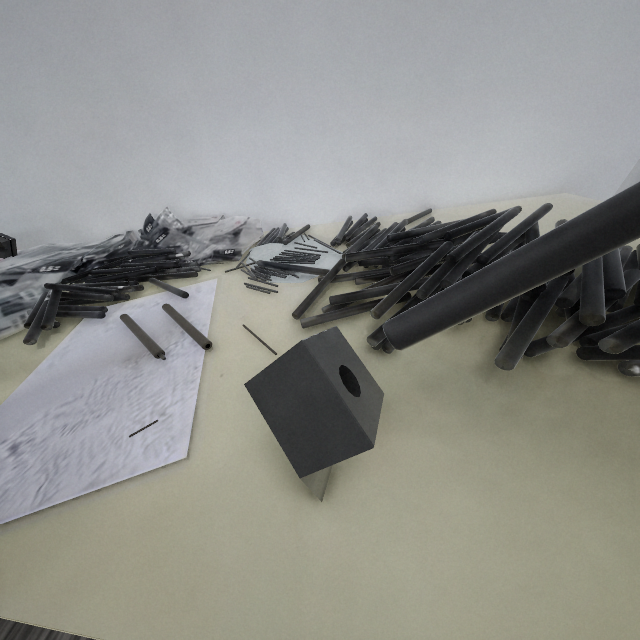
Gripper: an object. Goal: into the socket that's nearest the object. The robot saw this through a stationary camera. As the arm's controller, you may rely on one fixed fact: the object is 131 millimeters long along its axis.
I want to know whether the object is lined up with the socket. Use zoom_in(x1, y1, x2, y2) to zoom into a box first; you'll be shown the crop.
zoom_in(260, 230, 480, 450)
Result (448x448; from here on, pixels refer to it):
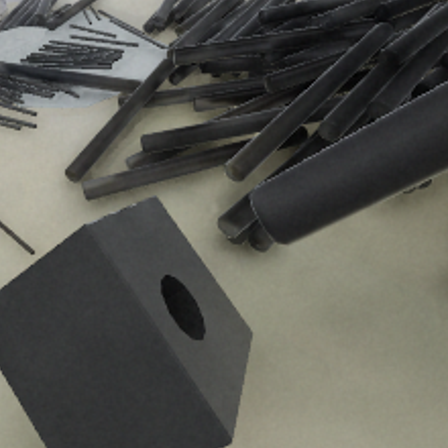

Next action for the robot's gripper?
Tilt the object's rear end 4.9 degrees up in the image, pivoting on its leading end. Shift the object 5 mm down in the image and 2 mm away from the camera. Then push it straight in.
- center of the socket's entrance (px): (183, 306)
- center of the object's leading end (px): (263, 220)
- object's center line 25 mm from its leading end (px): (418, 140)
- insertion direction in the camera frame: [-0.73, 0.57, 0.36]
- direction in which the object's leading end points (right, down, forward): [-0.77, 0.50, 0.39]
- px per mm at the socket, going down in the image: 5.5

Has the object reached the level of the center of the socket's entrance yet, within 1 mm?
no
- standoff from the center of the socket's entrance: 22 mm
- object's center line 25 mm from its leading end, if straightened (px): (408, 129)
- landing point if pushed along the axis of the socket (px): (164, 282)
